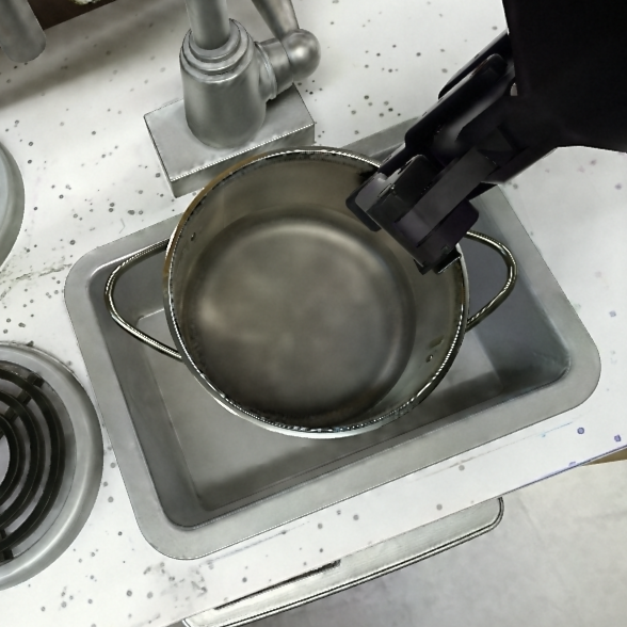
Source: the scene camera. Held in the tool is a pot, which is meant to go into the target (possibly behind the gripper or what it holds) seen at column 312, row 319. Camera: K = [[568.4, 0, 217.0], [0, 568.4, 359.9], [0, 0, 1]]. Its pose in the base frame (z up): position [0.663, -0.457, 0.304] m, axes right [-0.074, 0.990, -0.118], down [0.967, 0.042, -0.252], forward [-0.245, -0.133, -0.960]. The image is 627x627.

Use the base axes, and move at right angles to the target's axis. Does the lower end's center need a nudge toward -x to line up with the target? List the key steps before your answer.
Move to the right ≈ 9.6 mm, along [0.04, 1.00, 0.00]
Move further from the camera ≈ 6.5 mm, along [-1.00, 0.04, 0.00]
x: 9.6 × 0.04 + 6.5 × -1.0 = -6.1 mm
=> Yes
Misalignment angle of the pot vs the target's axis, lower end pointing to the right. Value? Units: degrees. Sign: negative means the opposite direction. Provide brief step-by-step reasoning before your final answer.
Lower end at [294, 321]
50 mm back along its center line: [311, 292]
If it were straight, that would be at [295, 285]
The difference has a component of 15.9 px to the right
At about 2.29 px/mm, that's 15.9 / 2.29 = 6.9 mm
Its rear end leans asin(6.9 / 50) = 8° that way, so its lower end points to the left
=> -8
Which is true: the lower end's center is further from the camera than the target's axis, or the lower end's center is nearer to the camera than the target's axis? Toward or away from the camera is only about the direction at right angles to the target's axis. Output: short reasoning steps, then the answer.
Lower end at [294, 321], target at [312, 319]
Gap along the axis ≈ 13.7 mm
Pushed straight in, it lands at [294, 329]
Its miss has a component of 11.3 px nearer to the camera
Scale that way ≈ 1.73 px/mm
Offset = 11.3 / 1.73 = 6.5 mm
=> Nearer
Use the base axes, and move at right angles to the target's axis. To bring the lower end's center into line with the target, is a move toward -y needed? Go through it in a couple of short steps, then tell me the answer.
Move to the right ≈ 9.6 mm, along [0.04, 1.00, 0.00]
Move further from the camera ≈ 6.5 mm, along [-1.00, 0.04, 0.00]
y: 9.6 × 1.0 + 6.5 × 0.04 = 9.9 mm
=> No
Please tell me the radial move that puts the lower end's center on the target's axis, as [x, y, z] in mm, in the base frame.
[-6.1, 9.9, 0.0]
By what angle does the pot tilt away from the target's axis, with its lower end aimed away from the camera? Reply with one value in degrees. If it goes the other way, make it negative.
3
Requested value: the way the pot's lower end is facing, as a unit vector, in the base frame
[-0.05, -0.14, -0.99]
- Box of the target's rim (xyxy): [81, 128, 582, 537]
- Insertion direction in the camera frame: [0.12, 0.25, 0.96]
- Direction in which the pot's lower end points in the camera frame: [-0.01, 0.19, 0.98]
